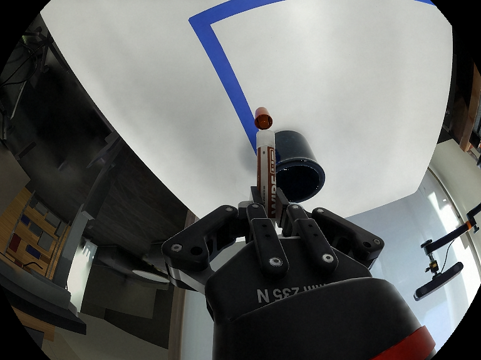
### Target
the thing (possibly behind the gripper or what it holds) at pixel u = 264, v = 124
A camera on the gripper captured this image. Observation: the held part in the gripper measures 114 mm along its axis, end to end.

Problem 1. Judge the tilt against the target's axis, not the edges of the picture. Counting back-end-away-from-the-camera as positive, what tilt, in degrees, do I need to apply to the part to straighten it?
-31 degrees
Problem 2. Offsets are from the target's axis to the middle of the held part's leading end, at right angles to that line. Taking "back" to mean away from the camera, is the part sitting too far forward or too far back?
too far back
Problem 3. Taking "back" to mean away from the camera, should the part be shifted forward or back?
forward
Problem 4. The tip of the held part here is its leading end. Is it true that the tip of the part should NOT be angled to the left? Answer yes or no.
no
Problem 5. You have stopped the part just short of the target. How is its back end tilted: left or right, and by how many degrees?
Left, 8°
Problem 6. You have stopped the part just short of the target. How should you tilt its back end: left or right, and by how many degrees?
Right, 8°
